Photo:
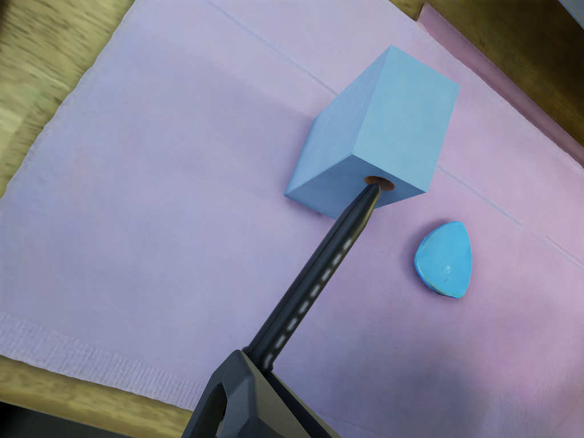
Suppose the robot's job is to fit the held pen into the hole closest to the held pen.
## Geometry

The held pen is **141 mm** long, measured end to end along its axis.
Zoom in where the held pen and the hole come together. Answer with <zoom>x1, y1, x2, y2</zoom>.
<zoom>300, 140, 440, 280</zoom>
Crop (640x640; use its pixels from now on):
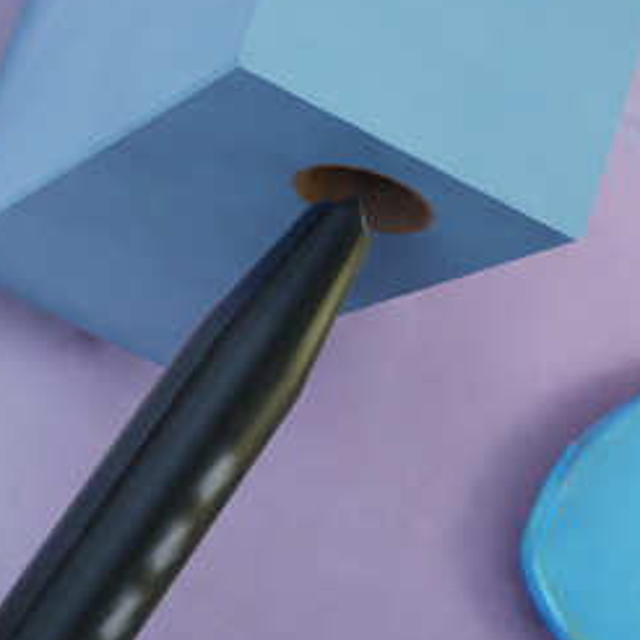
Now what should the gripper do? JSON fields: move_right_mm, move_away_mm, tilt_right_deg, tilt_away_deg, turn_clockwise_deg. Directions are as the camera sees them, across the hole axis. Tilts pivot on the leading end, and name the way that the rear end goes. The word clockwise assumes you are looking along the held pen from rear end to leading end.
{"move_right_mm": 0.3, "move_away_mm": 5.9, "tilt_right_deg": 15, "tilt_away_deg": -4, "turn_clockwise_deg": 0}
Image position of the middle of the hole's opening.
[362, 199]
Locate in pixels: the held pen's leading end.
[358, 197]
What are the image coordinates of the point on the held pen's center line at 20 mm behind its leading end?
[223, 393]
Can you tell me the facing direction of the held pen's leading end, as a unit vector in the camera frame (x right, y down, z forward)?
[0.57, -0.81, 0.13]
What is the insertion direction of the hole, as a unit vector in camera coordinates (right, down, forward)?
[0.35, -0.90, 0.25]
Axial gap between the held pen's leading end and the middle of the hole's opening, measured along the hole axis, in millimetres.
2 mm
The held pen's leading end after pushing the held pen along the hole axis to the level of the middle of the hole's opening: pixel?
[367, 172]
